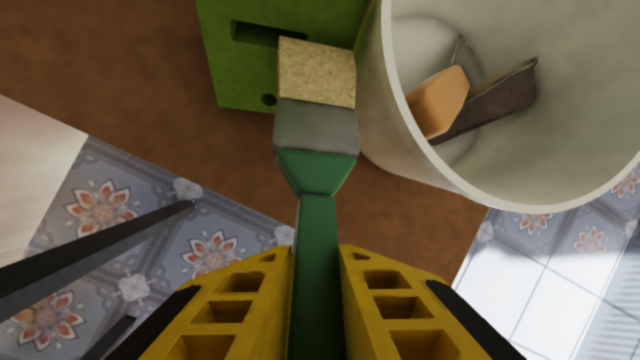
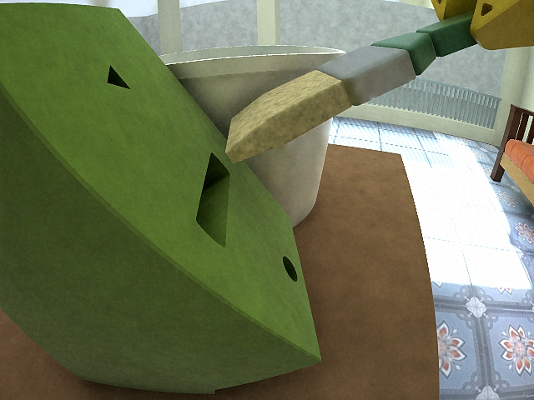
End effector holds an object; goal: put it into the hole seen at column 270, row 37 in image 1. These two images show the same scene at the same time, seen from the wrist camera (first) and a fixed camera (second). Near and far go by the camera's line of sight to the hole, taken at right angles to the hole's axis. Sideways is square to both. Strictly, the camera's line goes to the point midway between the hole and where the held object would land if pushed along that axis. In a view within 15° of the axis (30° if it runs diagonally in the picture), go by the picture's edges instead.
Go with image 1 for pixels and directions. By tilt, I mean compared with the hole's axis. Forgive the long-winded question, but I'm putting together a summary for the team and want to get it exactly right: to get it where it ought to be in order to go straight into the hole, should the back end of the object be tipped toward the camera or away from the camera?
Toward
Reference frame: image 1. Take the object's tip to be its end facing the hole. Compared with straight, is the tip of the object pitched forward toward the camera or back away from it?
The tip is pitched forward toward the camera.
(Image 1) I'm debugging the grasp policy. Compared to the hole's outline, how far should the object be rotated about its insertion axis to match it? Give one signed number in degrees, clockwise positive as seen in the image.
-2°
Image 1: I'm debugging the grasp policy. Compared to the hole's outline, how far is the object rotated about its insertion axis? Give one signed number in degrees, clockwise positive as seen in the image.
2°
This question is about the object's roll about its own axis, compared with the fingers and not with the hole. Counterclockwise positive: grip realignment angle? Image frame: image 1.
+12°
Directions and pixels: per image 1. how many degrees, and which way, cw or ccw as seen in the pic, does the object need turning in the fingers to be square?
12° ccw
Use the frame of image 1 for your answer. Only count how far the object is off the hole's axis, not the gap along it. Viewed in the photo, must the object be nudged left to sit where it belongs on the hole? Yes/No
Yes
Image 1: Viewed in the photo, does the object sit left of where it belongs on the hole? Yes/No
No
